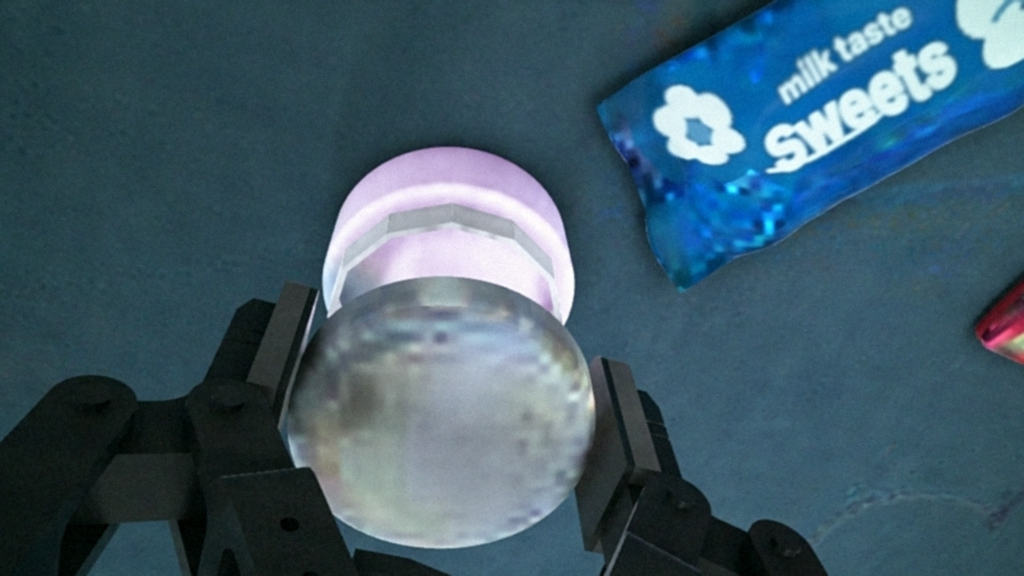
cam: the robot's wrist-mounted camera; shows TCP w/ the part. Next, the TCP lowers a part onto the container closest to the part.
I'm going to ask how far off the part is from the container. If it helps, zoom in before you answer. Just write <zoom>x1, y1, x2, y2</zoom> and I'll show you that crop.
<zoom>60, 16, 620, 576</zoom>
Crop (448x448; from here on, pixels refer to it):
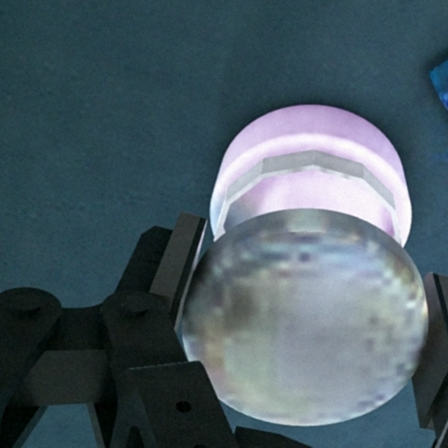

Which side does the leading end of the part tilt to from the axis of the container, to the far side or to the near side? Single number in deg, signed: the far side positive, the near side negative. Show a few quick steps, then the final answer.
If it were straight, the part would be seen about 44° from end-on
It's seen about 38° from end-on
Its tail end leans 44 - 38 = 6° to the near side, so its leading end points to the far side
Answer: 6

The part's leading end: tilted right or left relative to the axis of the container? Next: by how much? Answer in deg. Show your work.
Leading end at (307, 311)
10 mm back along its center line: (306, 337)
If it were straight, that would be at (306, 341)
The difference has a component of 0.3 px right
At about 4.18 px/mm, that's 0.3 / 4.18 = 0.1 mm
Its tail end leans asin(0.1 / 10) = 1° that way, so its leading end points left
Answer: 1° left

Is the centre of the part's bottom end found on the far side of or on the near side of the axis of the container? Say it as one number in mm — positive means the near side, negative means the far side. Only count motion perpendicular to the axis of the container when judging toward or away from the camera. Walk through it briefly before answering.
Leading end at (307, 311), container at (308, 244)
Gap along the axis ≈ 30.4 mm
Pushed straight on, it lands at (309, 236)
Its miss has a component of 8.1 px to the near side
Scale that way ≈ 2.71 px/mm
Offset = 8.1 / 2.71 = 3.0 mm
Answer: 3.0
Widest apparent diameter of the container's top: 186 px
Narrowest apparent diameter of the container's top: 144 px
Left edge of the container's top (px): (214, 242)
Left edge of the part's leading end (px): (184, 309)
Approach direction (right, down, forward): [-0.04, -0.60, 0.80]
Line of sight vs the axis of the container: 39°
